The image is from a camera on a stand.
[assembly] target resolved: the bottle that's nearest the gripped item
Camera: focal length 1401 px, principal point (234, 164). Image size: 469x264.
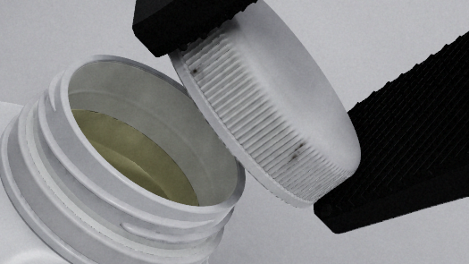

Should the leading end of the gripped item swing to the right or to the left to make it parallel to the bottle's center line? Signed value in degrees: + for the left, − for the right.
-15

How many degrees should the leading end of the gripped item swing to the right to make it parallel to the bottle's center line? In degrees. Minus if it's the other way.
15

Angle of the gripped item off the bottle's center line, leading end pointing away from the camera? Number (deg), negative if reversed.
-13

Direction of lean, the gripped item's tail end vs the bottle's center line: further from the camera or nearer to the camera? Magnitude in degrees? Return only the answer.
further, 13°

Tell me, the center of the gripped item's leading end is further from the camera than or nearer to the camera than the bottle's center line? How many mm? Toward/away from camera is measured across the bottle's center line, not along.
further, 7.0 mm

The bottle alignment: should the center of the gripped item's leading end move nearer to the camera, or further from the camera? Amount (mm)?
nearer, 7.0 mm
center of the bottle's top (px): (156, 130)
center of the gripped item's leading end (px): (237, 108)
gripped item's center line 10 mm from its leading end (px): (285, 73)
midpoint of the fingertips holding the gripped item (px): (242, 100)
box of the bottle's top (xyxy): [60, 53, 246, 212]
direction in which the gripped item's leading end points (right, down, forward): [-0.78, 0.57, 0.28]
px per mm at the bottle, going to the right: 6.1
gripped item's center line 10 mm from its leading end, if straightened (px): (271, 66)
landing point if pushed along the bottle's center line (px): (209, 144)
